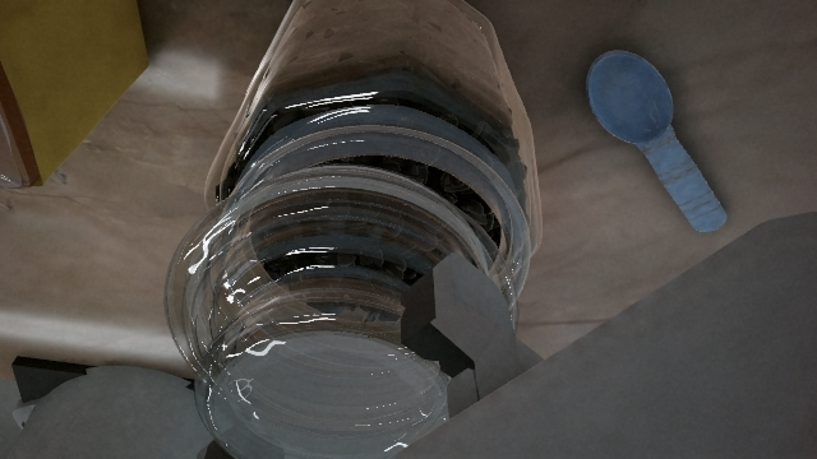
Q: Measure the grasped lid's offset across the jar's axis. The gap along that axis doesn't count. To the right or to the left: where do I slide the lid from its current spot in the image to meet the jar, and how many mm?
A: To the right, 8 mm
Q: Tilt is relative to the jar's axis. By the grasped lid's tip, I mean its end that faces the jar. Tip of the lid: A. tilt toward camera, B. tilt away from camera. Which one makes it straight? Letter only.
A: A
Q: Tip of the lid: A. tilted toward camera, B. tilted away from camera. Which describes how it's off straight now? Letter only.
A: B
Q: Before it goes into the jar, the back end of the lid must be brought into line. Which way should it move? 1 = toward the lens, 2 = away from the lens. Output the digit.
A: 2
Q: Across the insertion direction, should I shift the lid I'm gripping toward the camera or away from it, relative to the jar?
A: I should shift it away from the camera.
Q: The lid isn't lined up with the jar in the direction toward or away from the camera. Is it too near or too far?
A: Too near
